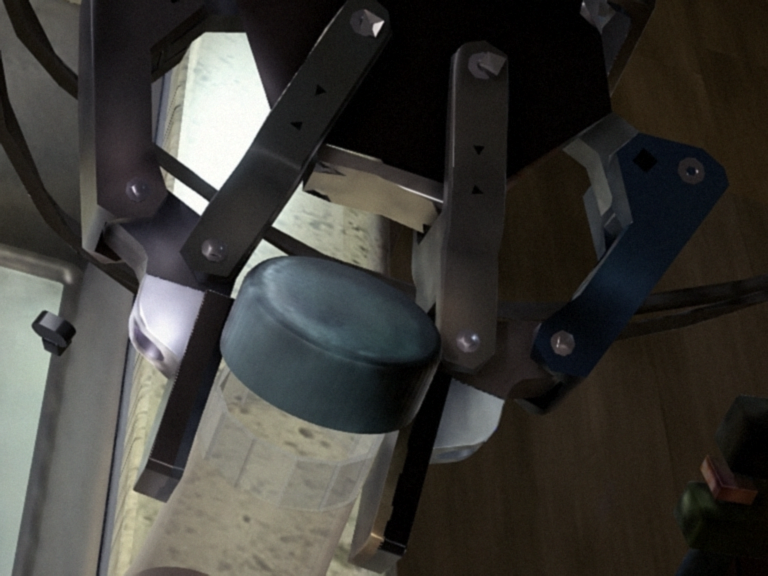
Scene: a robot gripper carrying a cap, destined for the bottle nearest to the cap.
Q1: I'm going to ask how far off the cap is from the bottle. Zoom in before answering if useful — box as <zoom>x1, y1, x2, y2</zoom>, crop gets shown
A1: <zoom>130, 240, 450, 560</zoom>
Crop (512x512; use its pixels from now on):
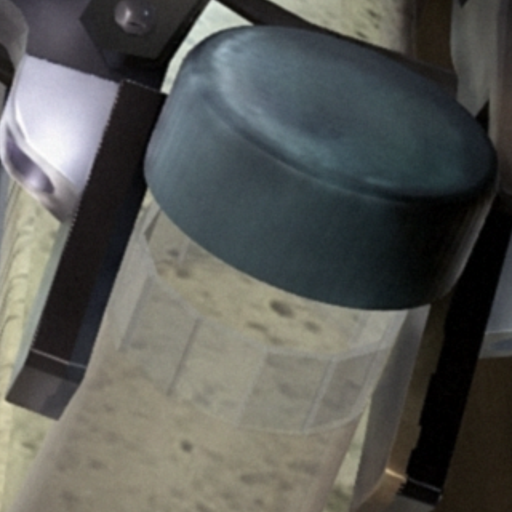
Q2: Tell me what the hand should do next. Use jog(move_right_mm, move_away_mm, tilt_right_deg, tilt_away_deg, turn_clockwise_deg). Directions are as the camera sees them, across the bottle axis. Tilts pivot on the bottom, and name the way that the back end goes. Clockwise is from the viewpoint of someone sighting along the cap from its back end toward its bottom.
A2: jog(-1.0, 3.3, 0, -4, 0)
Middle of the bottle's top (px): [270, 270]
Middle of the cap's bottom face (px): [301, 215]
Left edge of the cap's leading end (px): [143, 151]
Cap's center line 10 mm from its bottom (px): [330, 146]
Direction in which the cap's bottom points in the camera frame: [-0.35, 0.84, 0.41]
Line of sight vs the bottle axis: 58.5 degrees
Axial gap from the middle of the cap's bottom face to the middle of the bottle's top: 11 mm
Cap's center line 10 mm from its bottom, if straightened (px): [329, 149]
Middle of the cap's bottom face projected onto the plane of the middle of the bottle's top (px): [273, 286]
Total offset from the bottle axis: 3 mm
